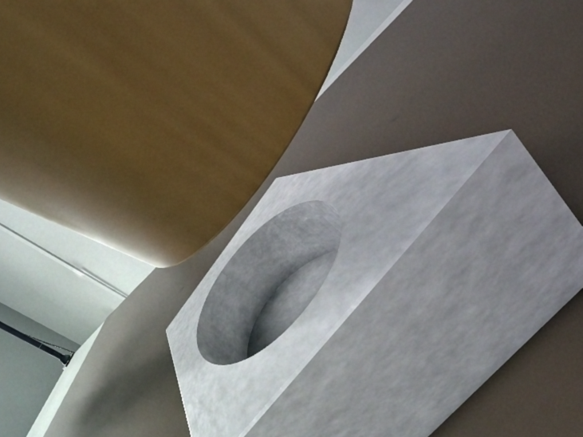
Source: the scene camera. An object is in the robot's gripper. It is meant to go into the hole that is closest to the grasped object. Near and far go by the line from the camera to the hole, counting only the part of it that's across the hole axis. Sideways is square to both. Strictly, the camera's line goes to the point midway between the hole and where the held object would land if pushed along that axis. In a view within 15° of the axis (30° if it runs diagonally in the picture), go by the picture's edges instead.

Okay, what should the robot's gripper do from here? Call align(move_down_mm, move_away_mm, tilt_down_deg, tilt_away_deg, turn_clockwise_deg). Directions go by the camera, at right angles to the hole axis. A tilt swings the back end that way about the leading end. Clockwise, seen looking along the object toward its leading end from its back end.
align(28.8, 31.9, -6, 12, 0)
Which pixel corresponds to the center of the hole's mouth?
(253, 280)
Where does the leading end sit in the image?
(213, 137)
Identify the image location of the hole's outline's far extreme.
(233, 254)
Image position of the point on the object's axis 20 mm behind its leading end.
(151, 92)
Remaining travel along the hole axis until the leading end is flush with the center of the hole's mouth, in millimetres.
53.7 mm
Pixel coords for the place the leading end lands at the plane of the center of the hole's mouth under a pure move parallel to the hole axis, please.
(338, 246)
